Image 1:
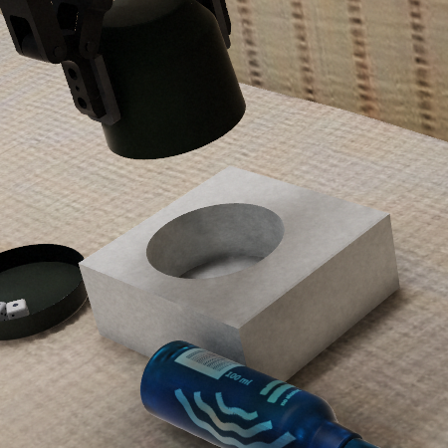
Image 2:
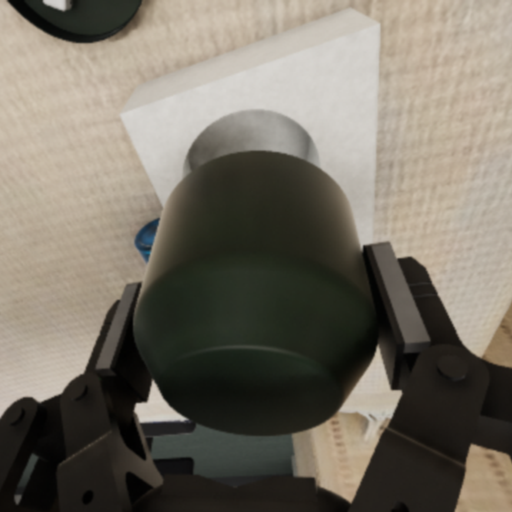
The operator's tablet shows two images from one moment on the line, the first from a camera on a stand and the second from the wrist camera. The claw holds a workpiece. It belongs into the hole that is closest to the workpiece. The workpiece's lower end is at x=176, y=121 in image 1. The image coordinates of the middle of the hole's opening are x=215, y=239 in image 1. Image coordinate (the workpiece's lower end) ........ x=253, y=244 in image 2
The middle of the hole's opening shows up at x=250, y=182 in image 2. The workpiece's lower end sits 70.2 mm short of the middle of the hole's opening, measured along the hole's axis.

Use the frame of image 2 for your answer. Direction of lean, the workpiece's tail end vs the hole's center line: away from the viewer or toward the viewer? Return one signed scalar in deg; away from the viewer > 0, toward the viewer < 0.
-1
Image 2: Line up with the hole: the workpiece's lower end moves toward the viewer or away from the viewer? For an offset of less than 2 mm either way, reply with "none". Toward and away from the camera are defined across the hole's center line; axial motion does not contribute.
Away
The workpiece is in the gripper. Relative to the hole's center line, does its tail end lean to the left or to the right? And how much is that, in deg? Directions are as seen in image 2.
Left, 4 degrees
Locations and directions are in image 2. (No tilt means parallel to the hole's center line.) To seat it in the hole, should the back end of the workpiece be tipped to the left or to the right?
right
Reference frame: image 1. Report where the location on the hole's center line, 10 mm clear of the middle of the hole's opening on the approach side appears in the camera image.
x=211, y=223
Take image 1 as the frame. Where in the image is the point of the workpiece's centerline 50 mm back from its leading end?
x=148, y=36
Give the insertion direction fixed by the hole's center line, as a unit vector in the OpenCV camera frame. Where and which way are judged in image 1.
[0.15, 0.84, 0.52]
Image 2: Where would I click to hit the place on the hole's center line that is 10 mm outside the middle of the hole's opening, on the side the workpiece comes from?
x=250, y=191
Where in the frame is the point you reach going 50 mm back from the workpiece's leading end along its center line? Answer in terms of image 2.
x=249, y=348
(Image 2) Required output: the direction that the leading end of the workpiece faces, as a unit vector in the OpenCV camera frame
[0.11, -0.70, 0.70]
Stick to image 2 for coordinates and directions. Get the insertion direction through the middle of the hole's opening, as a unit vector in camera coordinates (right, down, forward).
[0.04, -0.71, 0.70]
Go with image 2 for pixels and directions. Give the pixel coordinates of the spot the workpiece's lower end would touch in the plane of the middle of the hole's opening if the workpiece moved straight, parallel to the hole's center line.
x=246, y=164
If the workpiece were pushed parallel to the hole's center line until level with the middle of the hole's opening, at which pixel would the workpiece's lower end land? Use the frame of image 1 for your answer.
x=202, y=233
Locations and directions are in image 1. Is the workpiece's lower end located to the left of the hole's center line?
Yes
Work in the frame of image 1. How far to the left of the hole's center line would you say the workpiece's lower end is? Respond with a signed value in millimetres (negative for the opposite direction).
6.5
